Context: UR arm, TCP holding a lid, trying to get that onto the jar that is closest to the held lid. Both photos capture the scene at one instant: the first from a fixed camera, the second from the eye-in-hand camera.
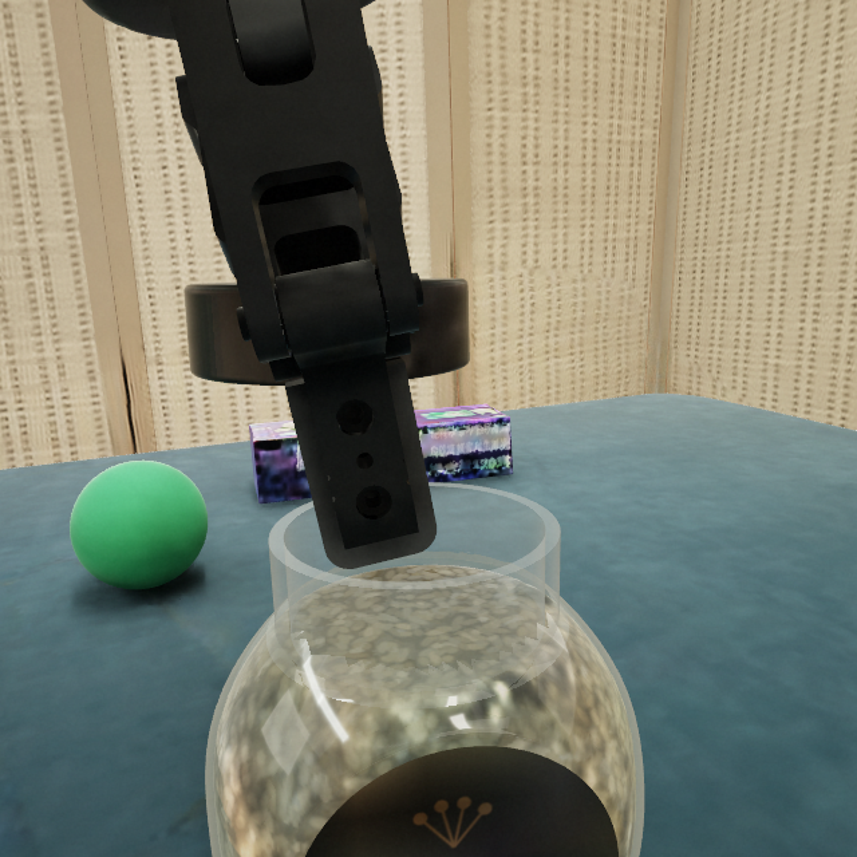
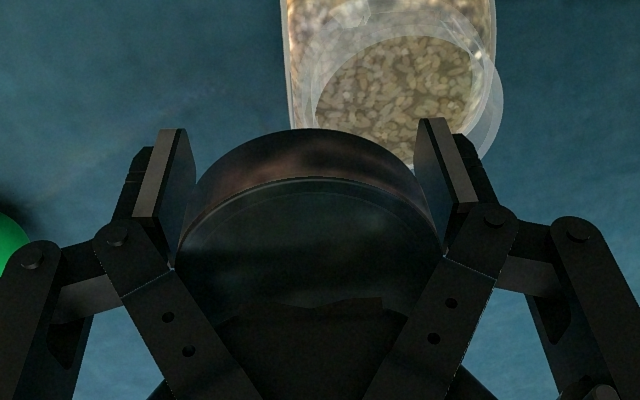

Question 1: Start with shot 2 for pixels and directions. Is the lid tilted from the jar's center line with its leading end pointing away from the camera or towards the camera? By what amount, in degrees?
0°

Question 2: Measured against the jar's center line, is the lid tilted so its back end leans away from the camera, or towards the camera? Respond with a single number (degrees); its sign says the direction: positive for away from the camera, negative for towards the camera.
0

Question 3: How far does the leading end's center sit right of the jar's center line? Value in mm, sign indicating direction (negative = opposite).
-33.2

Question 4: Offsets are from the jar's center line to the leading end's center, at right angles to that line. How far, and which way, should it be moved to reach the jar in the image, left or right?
33.2 mm right

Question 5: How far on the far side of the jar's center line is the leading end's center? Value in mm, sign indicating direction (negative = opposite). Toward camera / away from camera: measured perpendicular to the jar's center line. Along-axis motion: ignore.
8.6

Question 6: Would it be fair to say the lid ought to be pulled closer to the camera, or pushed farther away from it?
pulled
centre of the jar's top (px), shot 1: (415, 525)
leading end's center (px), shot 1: (333, 364)
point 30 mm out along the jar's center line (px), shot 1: (410, 385)
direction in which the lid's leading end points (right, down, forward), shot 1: [0.02, 0.98, 0.22]
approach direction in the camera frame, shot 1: [0.03, 0.97, 0.22]
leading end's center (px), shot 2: (307, 232)
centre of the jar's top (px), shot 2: (403, 123)
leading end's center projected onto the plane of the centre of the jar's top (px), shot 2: (303, 168)
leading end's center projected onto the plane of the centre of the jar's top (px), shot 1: (340, 486)
